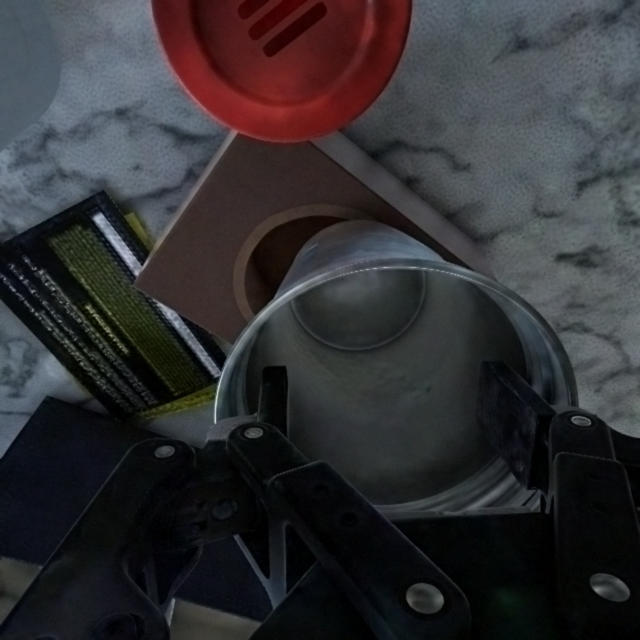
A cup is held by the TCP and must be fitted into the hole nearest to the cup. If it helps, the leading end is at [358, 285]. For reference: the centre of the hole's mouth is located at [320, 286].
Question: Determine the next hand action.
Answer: Tilt the cup's rear end 11 degrees further from the camera, pivoting on its leading end. Shift the cup 17.9 mm to the left and 2.9 mm further from the camera. Then guide it straight in.
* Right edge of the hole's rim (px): [398, 279]
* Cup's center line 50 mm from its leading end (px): [369, 327]
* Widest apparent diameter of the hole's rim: 153 px
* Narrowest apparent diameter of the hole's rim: 132 px
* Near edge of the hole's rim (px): [313, 214]
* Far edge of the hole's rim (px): [327, 348]
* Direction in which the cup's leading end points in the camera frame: [-0.02, -0.39, 0.92]
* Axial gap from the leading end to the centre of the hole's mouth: 7.3 mm
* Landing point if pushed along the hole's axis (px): [357, 278]
